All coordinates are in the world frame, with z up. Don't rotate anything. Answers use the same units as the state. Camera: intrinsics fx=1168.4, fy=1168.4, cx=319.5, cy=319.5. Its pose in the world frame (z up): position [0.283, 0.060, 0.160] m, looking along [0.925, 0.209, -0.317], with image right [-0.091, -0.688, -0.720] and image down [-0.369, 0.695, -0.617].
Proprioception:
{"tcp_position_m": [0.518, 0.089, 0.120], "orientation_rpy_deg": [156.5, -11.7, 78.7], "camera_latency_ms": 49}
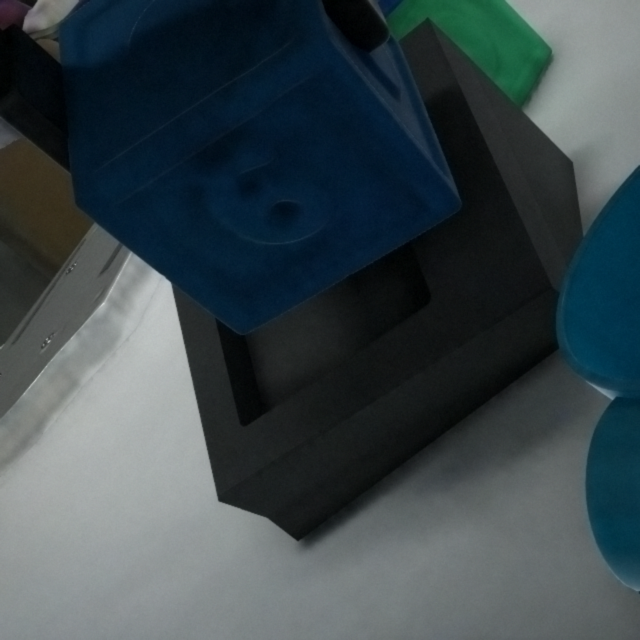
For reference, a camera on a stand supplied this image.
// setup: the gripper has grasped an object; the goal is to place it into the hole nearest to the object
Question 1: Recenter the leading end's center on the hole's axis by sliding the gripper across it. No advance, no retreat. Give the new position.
[0.523, 0.110, 0.122]
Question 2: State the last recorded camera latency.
49 ms
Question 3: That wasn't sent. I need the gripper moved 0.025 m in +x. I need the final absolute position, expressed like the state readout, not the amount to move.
[0.543, 0.089, 0.120]
